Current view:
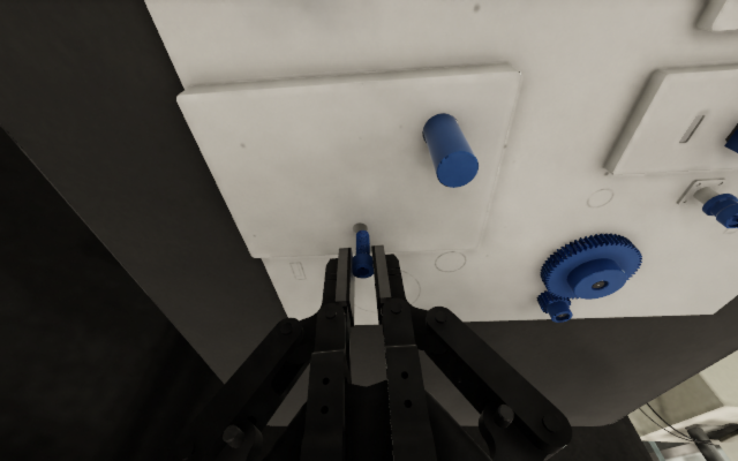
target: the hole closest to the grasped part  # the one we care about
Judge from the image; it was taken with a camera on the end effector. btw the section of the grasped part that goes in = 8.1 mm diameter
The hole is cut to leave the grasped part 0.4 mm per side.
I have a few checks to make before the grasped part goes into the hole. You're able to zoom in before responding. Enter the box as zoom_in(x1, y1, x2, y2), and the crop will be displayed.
zoom_in(310, 200, 430, 320)
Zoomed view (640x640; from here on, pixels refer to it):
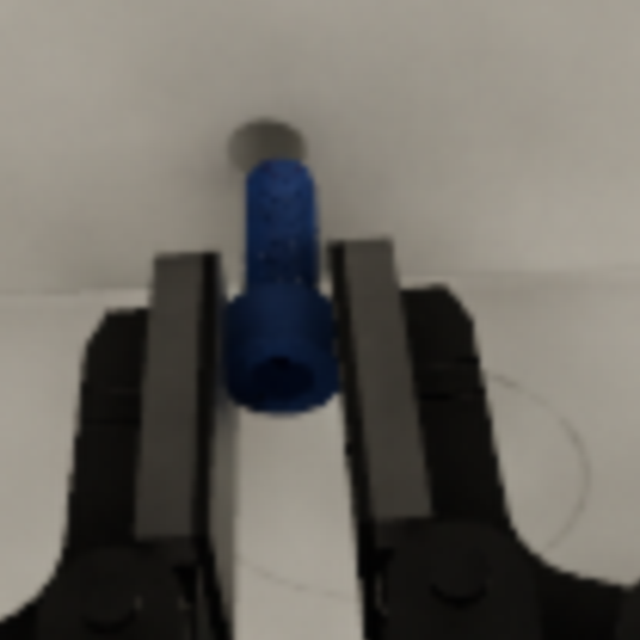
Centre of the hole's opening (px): (266, 150)
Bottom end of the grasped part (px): (280, 184)
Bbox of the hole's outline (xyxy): [228, 120, 305, 179]
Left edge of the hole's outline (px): (226, 149)
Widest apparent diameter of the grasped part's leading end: 72 px
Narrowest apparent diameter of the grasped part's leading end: 50 px
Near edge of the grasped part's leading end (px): (281, 158)
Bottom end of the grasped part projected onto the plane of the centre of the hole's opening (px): (281, 164)
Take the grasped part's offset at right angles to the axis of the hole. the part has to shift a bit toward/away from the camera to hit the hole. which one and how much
toward, 2 mm
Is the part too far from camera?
Yes
